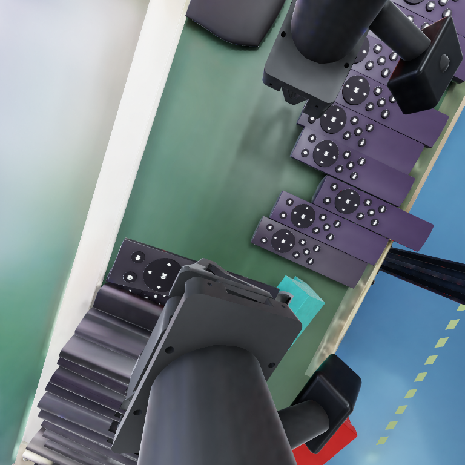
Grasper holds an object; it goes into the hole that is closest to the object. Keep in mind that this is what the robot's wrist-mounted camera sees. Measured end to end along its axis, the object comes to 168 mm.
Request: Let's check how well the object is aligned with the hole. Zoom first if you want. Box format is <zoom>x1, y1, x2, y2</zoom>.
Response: <zoom>90, 170, 300, 380</zoom>
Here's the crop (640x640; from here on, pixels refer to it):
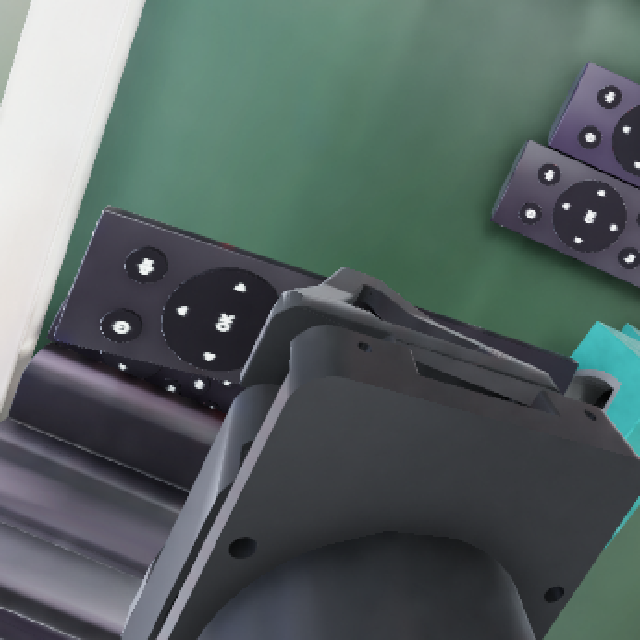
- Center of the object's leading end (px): (545, 399)
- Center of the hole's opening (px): (565, 420)
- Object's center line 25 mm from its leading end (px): (493, 384)
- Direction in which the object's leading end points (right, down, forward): [0.86, 0.37, 0.35]
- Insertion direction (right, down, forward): [0.71, 0.41, 0.58]
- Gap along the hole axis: 9 mm
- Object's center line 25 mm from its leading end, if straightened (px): (505, 386)
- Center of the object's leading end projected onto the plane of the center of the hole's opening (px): (559, 403)
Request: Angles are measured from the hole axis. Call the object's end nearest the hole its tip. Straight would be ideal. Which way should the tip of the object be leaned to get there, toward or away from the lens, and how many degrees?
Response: Away from the lens, 16°
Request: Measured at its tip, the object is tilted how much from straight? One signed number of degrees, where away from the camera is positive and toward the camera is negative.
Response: -16°
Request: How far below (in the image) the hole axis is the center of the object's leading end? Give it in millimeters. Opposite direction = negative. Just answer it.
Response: -6
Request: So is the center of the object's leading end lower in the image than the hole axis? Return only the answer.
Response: No
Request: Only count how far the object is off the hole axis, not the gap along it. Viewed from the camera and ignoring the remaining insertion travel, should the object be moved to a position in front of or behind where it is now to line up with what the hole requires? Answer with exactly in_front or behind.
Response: in_front
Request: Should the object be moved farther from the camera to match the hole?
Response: No
